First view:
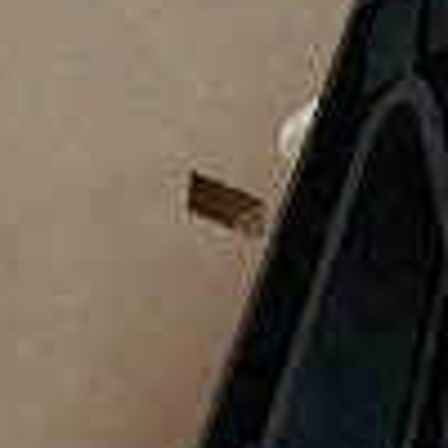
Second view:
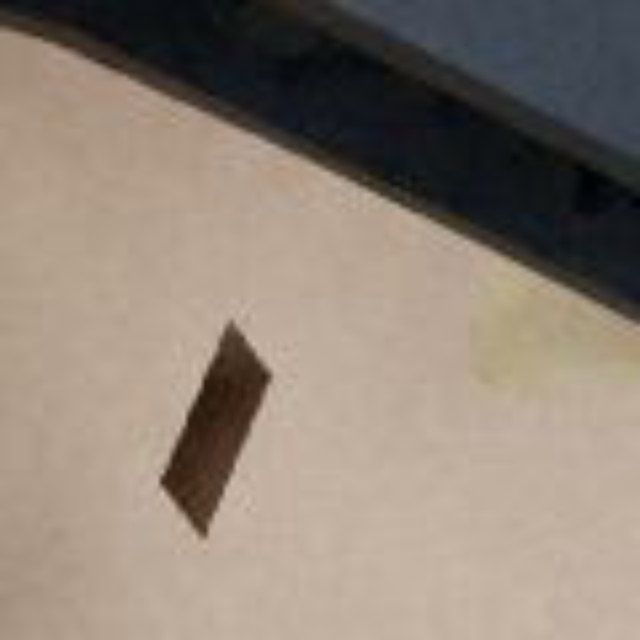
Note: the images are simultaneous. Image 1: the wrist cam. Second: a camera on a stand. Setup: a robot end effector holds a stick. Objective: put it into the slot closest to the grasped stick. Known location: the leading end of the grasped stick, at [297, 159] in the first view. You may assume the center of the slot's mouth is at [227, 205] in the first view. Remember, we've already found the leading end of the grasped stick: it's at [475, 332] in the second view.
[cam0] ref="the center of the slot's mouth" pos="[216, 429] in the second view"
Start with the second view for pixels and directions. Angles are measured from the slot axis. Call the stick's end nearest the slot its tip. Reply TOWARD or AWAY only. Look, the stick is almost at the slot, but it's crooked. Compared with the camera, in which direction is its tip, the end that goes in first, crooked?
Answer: TOWARD

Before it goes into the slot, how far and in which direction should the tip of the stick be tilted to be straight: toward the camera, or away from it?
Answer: 4° away from the camera
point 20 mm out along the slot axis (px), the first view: [403, 95]
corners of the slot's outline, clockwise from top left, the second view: [230, 317], [272, 377], [203, 541], [159, 482]
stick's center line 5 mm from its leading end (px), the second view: [600, 318]
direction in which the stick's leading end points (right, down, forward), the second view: [-0.91, 0.06, 0.41]
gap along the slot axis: 11.1 mm
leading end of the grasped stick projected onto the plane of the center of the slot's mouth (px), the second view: [214, 345]
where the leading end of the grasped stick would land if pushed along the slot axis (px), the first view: [202, 219]

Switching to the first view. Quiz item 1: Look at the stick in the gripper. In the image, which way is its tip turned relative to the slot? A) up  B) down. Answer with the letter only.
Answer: B

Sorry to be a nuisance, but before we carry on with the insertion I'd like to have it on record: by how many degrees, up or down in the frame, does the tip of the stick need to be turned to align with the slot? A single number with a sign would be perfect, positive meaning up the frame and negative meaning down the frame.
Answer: +4°
